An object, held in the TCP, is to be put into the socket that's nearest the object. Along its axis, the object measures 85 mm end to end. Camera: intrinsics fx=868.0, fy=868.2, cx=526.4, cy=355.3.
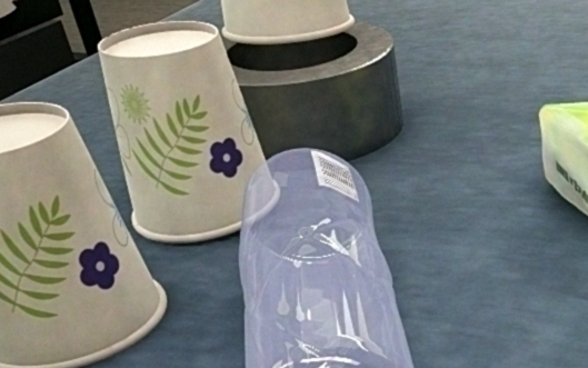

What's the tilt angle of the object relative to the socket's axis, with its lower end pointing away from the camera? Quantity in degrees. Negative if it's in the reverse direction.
-4
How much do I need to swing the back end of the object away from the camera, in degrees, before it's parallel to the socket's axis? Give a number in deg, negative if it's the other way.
-4
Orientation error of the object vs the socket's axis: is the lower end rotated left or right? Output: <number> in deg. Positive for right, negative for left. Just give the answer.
-1
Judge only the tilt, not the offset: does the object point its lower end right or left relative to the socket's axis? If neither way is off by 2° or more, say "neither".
neither
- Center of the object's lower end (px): (287,29)
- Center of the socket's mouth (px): (289,48)
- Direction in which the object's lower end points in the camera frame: [0.05, 0.84, 0.54]
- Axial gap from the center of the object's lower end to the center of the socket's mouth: 9.4 mm
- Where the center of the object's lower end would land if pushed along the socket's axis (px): (290,46)
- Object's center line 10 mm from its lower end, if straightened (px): (283,11)
